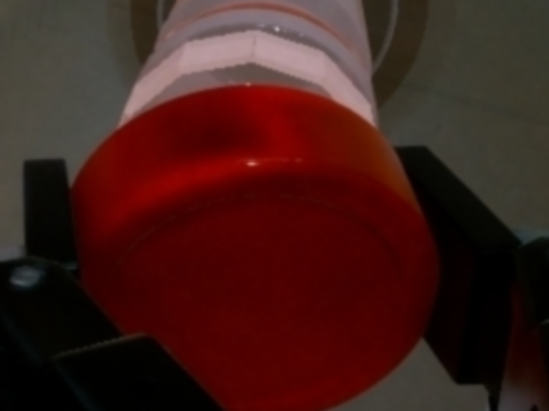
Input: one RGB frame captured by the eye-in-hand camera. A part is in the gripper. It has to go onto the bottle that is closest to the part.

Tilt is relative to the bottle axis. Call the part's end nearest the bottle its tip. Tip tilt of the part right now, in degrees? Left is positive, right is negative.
+13°
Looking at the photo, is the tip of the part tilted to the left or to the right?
To the left.
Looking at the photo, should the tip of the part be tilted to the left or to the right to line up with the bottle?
To the right.
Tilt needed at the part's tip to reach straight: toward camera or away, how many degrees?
Away, 13°
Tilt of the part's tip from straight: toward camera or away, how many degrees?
Toward, 13°
